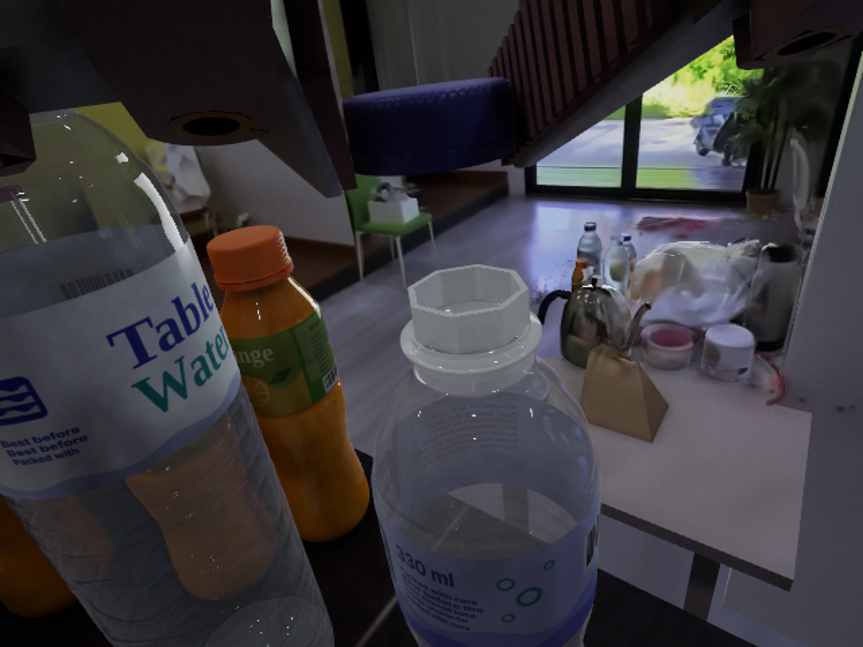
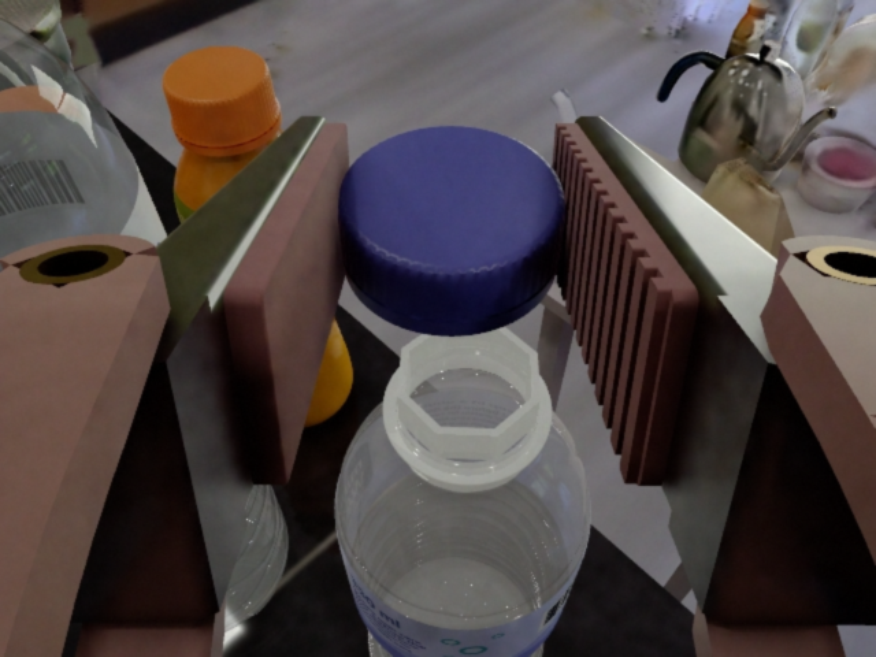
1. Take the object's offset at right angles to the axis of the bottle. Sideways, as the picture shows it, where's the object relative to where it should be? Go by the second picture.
Too far left

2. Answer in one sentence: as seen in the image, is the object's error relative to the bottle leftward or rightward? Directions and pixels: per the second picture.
Its error is leftward.

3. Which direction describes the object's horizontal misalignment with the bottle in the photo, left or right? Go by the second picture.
Left

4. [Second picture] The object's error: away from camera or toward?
Away from the camera.

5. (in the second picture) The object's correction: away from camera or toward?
Toward the camera.

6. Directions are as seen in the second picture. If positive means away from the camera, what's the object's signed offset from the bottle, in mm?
+2.6 mm
